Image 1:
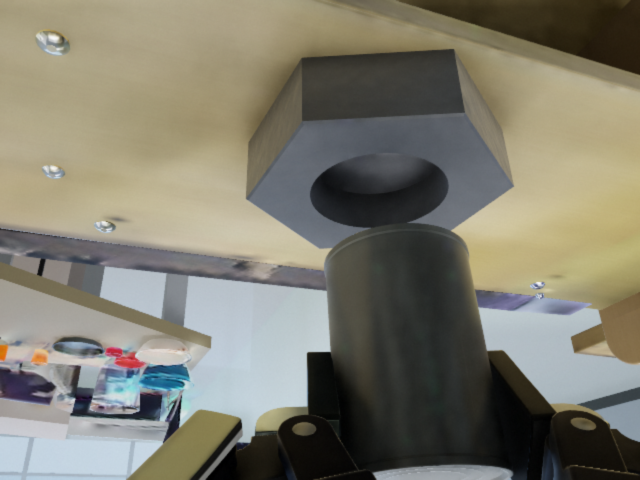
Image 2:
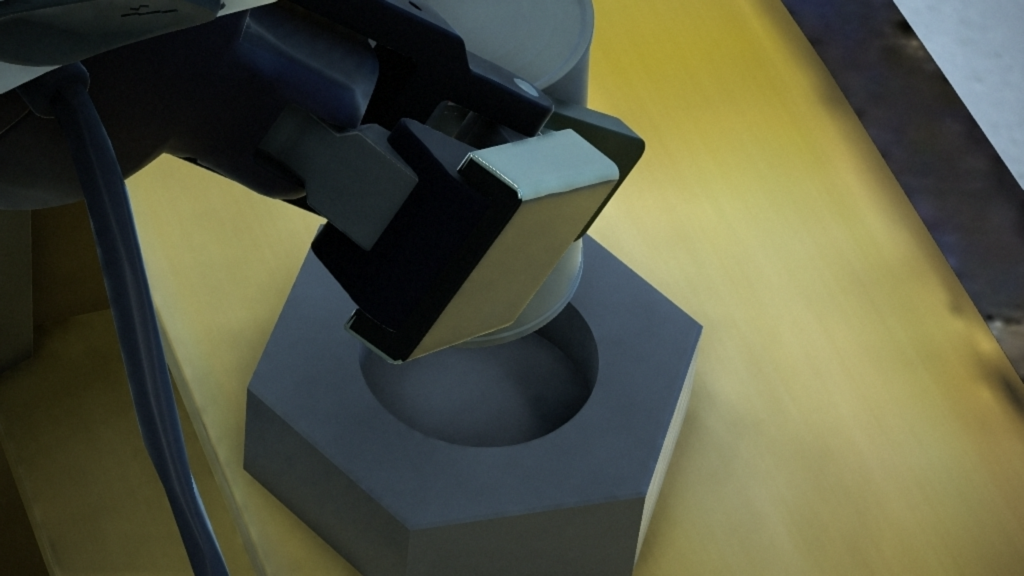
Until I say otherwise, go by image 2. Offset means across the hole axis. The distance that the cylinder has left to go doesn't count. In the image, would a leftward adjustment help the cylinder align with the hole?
No

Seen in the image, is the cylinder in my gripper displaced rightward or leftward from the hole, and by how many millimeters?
Leftward, 4.7 mm

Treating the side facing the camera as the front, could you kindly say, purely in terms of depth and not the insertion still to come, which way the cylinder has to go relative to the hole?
Toward the back

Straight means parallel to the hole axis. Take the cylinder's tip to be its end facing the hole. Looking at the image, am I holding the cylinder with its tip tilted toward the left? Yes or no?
No

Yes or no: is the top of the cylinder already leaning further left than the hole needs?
yes

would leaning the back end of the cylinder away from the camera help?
yes

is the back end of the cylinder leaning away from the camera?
no
